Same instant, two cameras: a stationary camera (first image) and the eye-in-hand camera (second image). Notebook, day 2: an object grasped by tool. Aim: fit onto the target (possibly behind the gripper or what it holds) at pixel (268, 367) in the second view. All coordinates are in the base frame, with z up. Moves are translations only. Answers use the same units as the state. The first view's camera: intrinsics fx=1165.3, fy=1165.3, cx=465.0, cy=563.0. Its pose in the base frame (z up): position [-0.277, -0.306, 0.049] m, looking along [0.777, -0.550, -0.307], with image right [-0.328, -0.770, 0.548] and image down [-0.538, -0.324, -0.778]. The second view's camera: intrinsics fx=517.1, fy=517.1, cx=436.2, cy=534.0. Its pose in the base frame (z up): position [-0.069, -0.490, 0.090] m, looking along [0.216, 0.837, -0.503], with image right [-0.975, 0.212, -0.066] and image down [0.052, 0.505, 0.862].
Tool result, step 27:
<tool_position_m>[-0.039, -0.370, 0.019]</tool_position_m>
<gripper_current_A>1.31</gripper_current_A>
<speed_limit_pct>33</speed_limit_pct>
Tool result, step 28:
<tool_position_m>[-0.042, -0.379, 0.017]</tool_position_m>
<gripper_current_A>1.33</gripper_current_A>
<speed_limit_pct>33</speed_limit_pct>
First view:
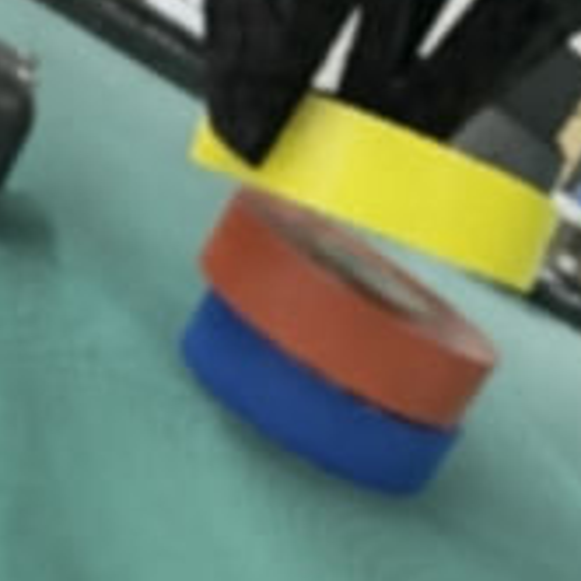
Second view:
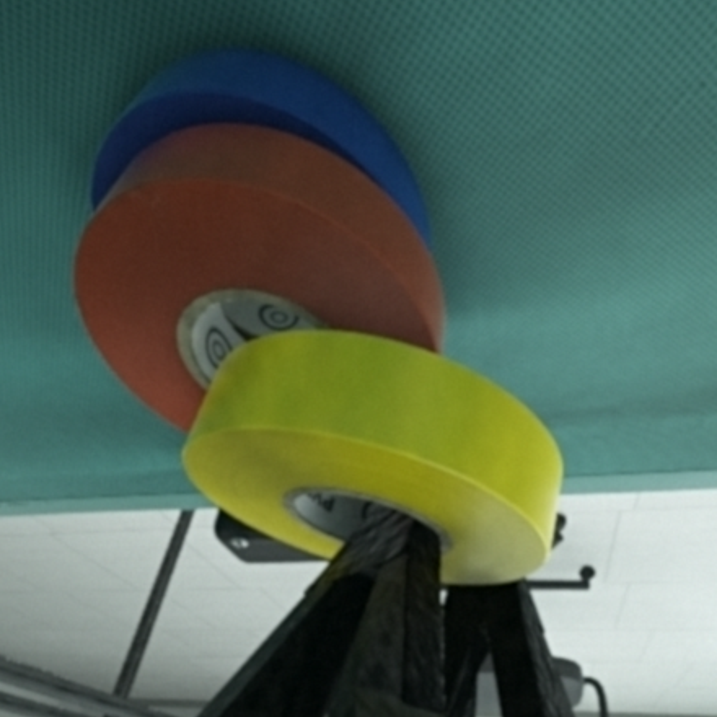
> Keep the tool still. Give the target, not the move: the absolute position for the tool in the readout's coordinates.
[-0.042, -0.379, 0.017]
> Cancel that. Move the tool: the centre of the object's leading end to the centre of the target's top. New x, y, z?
[-0.018, -0.397, 0.006]
